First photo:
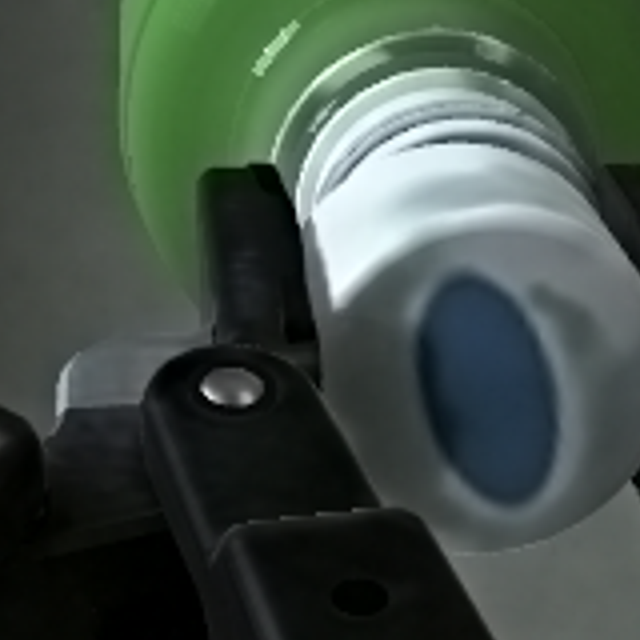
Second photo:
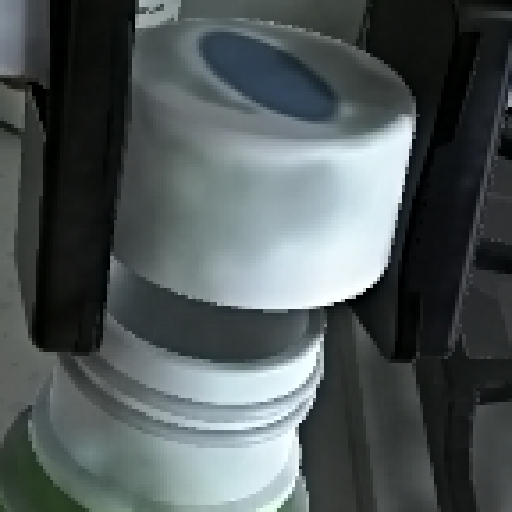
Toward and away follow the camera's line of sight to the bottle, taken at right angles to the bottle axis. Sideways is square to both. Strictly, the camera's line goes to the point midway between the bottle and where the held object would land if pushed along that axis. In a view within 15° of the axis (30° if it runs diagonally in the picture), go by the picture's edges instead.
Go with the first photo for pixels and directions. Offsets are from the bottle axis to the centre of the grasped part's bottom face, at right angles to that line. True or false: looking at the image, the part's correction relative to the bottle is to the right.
True

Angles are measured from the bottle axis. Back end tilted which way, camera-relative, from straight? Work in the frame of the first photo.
Away from the camera.

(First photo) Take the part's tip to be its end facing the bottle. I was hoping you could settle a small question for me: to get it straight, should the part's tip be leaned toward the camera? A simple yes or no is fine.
No
